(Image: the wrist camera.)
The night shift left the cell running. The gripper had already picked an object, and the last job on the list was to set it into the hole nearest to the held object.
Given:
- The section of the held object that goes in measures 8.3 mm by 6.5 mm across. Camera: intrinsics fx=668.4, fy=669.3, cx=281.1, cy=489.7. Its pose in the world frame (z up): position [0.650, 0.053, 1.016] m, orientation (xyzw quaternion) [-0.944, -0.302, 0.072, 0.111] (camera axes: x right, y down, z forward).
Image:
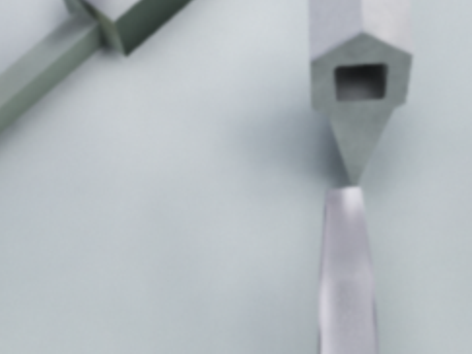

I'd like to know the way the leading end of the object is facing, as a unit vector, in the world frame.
[-0.59, 0.80, 0.05]
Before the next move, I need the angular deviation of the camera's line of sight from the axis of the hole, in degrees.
44°
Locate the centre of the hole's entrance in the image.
(360, 83)
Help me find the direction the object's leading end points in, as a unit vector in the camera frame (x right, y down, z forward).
[-0.01, -0.98, 0.21]
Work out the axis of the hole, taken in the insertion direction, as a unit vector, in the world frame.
[-0.60, 0.80, 0.00]
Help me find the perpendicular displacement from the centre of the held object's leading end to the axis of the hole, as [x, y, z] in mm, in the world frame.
[2.9, 2.2, 0.2]
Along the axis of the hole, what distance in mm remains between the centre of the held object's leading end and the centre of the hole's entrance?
22.8 mm
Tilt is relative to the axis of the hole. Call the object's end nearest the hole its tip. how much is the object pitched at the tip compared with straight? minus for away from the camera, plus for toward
+3°
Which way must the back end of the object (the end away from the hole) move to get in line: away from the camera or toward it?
Toward it
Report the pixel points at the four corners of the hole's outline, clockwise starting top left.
(333, 66), (388, 62), (384, 99), (333, 102)
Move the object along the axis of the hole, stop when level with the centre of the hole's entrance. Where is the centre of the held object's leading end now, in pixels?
(339, 85)
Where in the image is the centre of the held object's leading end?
(343, 197)
